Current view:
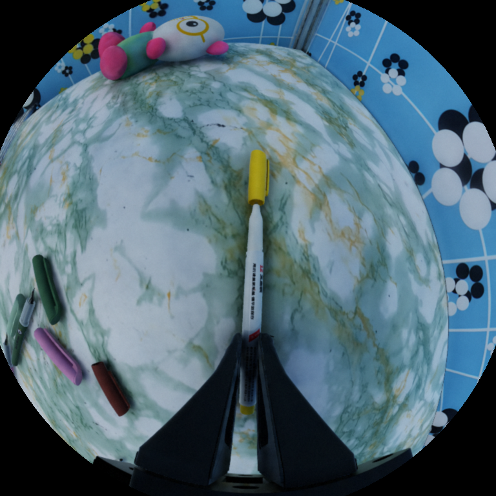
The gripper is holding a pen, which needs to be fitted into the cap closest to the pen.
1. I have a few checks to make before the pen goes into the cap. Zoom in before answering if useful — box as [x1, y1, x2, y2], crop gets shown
[210, 160, 310, 260]
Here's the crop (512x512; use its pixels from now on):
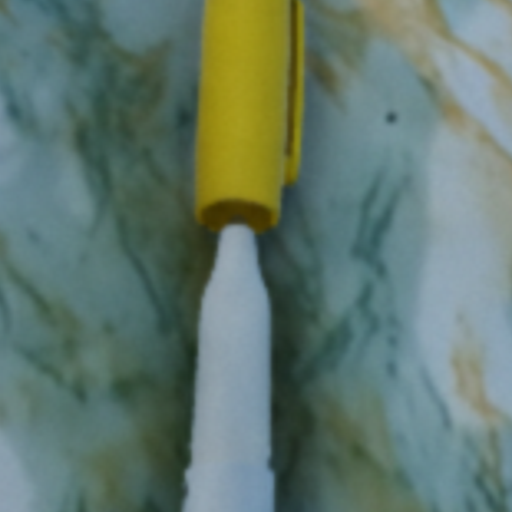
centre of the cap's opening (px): [237, 218]
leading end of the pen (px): [238, 215]
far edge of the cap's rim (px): [236, 234]

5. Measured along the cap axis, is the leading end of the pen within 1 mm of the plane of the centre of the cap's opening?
yes
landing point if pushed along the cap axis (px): [238, 211]
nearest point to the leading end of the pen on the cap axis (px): [237, 222]
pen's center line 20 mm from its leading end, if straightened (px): [230, 368]

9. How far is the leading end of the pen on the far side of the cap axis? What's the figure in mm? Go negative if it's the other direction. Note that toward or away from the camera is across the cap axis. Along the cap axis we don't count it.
-2

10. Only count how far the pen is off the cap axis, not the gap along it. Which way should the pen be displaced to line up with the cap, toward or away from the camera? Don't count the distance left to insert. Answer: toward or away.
away

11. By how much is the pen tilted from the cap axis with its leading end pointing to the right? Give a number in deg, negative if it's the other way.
-1
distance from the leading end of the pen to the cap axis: 2 mm
